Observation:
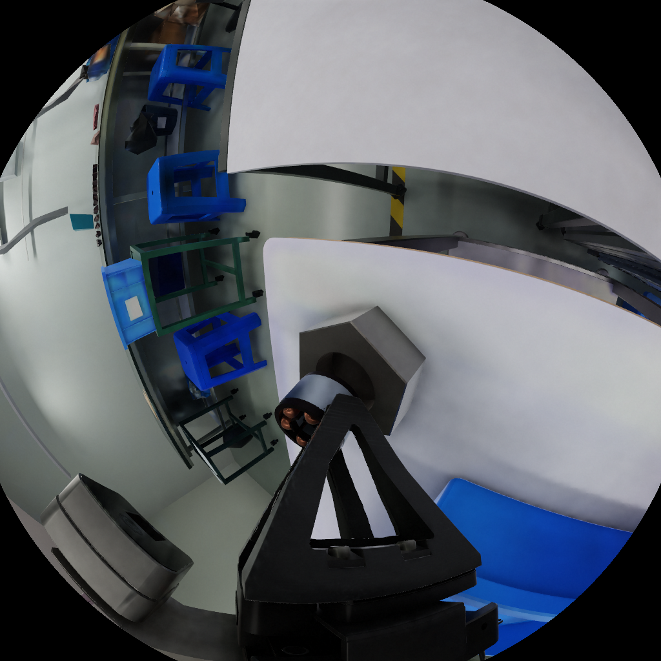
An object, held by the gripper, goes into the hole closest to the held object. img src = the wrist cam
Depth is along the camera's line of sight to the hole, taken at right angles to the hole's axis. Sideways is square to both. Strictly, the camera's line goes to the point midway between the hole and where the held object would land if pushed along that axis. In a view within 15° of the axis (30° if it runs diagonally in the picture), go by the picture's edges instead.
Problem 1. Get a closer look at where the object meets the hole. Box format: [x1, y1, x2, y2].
[260, 300, 420, 460]
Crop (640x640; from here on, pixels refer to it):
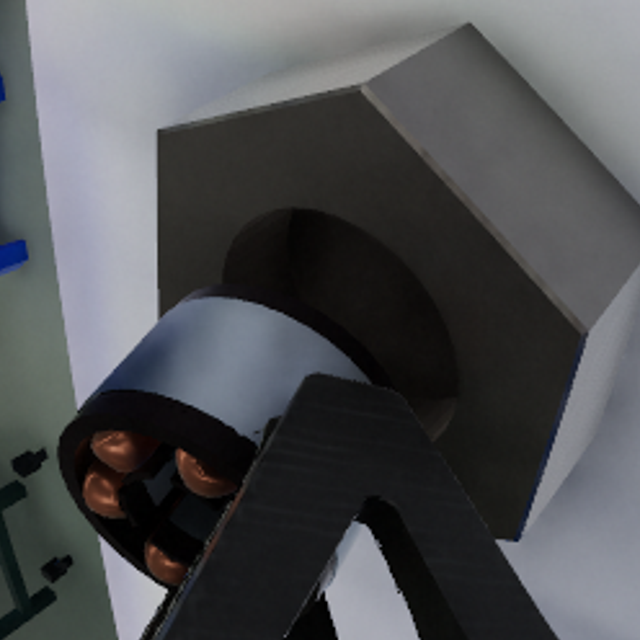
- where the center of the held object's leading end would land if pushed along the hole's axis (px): (330, 351)
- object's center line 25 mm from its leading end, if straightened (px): (144, 504)

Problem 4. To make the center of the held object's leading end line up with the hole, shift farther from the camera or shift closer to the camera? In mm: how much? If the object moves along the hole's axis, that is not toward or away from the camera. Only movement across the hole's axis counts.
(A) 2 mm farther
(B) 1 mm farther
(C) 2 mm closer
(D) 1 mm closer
C

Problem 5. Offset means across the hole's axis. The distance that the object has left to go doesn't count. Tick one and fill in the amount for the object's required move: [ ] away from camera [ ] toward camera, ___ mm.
Toward camera, 2 mm

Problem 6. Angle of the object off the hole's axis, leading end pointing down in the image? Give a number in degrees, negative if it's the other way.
-11

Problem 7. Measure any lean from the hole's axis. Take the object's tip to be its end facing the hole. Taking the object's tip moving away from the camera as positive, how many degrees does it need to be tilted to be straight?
-2°

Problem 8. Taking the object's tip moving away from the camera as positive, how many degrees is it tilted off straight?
2°
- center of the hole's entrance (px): (332, 339)
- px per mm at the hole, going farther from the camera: 4.8
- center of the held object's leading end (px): (280, 393)
